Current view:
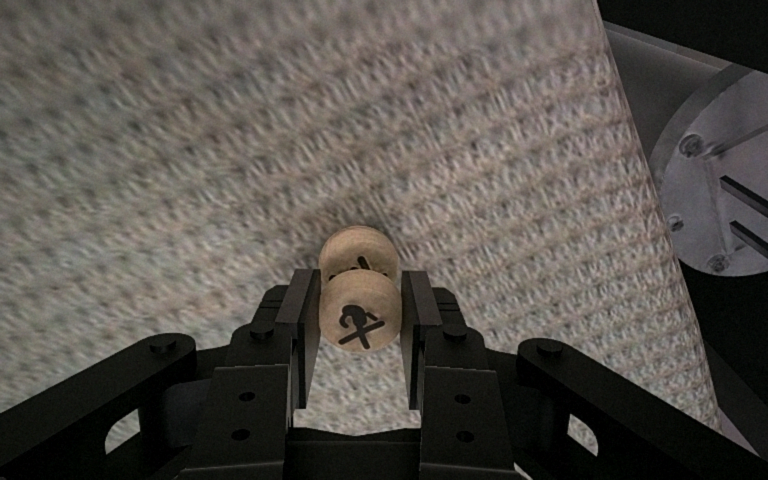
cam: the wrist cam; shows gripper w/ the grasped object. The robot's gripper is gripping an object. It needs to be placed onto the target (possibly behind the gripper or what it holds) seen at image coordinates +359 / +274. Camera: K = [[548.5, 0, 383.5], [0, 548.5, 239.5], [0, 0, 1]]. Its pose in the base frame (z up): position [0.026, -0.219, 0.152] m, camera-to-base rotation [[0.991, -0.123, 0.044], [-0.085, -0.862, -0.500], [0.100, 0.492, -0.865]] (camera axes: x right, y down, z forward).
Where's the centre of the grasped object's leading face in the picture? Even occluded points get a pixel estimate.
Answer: (361, 299)
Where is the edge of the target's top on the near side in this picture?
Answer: (356, 241)
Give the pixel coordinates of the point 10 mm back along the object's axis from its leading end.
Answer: (360, 322)
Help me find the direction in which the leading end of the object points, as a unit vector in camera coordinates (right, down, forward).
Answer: [-0.02, -0.54, 0.84]
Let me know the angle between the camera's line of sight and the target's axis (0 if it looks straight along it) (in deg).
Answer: 33
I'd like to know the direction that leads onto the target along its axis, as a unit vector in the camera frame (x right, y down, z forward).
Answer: [-0.10, -0.49, 0.86]
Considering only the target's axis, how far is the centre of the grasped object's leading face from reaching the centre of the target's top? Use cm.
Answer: 0.83 cm
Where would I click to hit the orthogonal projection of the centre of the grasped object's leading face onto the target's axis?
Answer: (361, 290)
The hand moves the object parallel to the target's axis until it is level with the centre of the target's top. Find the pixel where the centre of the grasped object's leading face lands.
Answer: (359, 284)
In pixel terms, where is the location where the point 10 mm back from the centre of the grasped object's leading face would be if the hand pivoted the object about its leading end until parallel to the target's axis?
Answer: (363, 320)
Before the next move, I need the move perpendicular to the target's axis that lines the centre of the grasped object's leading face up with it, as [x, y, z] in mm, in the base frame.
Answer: [0.5, 3.4, 0.0]
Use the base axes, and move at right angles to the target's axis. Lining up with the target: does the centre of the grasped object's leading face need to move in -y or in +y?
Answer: +y
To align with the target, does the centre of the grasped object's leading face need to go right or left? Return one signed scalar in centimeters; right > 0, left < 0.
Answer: 0.04
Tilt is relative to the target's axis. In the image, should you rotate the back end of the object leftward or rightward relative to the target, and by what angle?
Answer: Rightward, 5°
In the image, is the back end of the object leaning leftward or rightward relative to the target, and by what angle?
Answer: Leftward, 5°
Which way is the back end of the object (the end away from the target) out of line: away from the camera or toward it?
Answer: Away from the camera
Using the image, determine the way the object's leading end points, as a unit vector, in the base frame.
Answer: [0.09, 0.05, -0.99]
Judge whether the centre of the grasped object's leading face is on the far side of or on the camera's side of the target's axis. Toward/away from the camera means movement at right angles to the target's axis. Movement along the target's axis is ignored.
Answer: far side
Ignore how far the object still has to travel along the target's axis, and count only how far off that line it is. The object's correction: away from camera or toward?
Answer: Toward the camera.
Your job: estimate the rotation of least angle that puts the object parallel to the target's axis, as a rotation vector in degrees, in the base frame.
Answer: [-3, 5, 0]
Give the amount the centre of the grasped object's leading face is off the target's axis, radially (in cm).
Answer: 0.34
